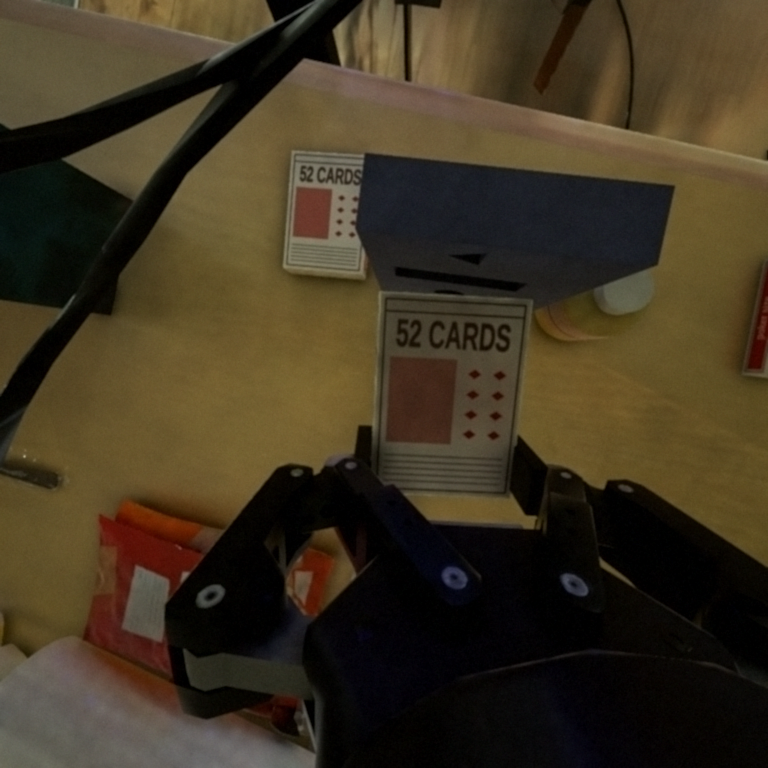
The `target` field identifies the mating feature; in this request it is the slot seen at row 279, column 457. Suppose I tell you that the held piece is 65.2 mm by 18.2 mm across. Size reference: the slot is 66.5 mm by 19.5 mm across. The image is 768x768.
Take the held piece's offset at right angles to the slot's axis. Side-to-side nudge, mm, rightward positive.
1.2 mm
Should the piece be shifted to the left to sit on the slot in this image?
No
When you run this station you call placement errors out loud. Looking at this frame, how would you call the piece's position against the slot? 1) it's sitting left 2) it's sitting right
1
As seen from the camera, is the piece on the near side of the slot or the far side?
near
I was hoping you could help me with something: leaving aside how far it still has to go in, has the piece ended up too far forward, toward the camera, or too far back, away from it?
forward
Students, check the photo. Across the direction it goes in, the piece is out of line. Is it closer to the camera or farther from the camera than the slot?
Closer
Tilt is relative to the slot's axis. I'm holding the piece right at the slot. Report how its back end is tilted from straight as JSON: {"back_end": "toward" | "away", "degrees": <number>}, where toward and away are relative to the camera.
{"back_end": "away", "degrees": 4}
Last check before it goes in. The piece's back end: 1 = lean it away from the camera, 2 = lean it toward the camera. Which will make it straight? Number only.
2
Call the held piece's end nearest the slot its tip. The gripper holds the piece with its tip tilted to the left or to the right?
The tip is tilted to the left.
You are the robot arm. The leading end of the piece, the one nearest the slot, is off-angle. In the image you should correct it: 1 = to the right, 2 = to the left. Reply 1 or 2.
1
